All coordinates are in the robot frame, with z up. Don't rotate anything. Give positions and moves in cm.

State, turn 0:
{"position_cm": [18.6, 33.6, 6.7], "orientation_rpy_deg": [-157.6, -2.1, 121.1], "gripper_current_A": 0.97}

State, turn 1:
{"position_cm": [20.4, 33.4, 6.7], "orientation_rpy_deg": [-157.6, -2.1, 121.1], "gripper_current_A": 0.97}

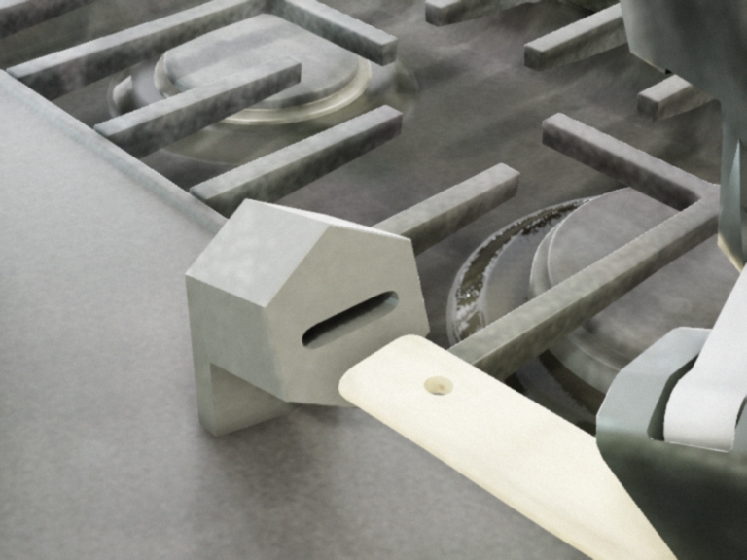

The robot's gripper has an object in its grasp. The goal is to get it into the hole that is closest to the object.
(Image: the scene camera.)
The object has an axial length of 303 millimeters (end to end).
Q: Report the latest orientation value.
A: [-157.6, -2.1, 121.1]
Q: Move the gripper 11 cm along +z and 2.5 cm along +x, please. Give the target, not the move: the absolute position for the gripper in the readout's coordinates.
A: [22.9, 33.4, 17.7]
